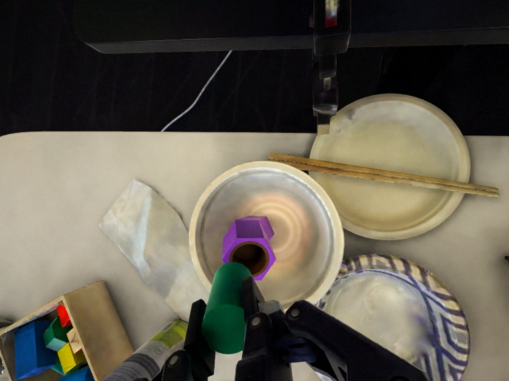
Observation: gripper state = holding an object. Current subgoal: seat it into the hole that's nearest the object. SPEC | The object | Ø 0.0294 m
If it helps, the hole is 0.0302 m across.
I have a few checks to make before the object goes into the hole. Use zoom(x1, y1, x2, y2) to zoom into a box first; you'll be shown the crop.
zoom(130, 191, 320, 381)
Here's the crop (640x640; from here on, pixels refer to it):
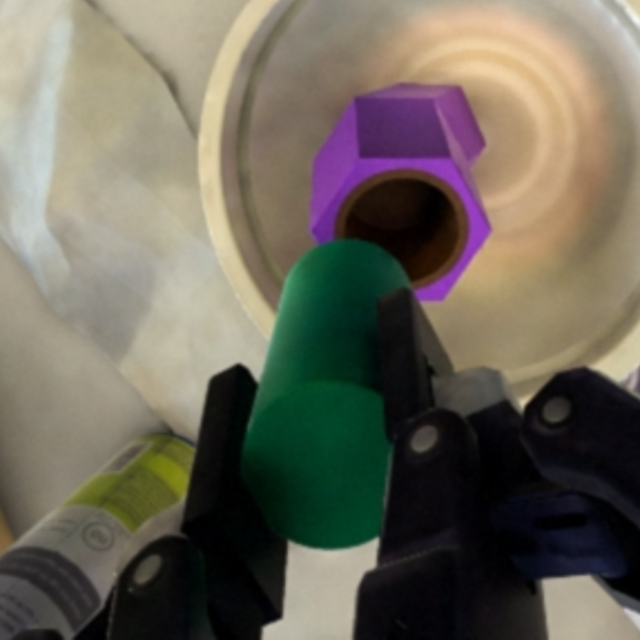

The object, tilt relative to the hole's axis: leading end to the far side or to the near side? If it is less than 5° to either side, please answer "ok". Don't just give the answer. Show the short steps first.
Leading end at (347, 300)
50 mm back along its center line: (336, 433)
If it were straight, that would be at (351, 463)
The difference has a component of 30.6 px to the near side
At about 4.96 px/mm, that's 30.6 / 4.96 = 6.2 mm
Its tail end leans asin(6.2 / 50) = 7° that way, so its leading end points to the far side
=> far side

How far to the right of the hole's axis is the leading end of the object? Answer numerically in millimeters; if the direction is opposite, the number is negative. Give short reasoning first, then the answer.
Leading end at (347, 300), hole at (401, 231)
Gap along the axis ≈ 30.6 mm
Pushed straight in, it lands at (345, 234)
Its miss has a component of 56.3 px left
Scale that way ≈ 3.85 px/mm
Offset = 56.3 / 3.85 = 14.6 mm
=> -14.6

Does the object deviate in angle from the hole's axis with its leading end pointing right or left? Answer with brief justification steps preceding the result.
Leading end at (347, 300)
50 mm back along its center line: (336, 433)
If it were straight, that would be at (351, 463)
The difference has a component of 12.7 px left
At about 5.87 px/mm, that's 12.7 / 5.87 = 2.2 mm
Its tail end leans asin(2.2 / 50) = 3° that way, so its leading end points right
=> right

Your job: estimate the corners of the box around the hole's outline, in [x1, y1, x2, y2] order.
[344, 178, 459, 283]

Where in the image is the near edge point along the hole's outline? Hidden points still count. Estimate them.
(397, 178)

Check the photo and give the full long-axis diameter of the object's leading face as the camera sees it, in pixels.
130 px

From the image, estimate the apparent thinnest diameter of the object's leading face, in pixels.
123 px

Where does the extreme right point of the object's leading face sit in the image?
(412, 294)

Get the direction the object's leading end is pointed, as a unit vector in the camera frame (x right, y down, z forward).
[-0.04, -0.12, 0.99]

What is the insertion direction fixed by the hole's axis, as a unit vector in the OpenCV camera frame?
[-0.09, -0.23, 0.97]

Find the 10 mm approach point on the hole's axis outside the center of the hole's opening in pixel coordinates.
(404, 250)
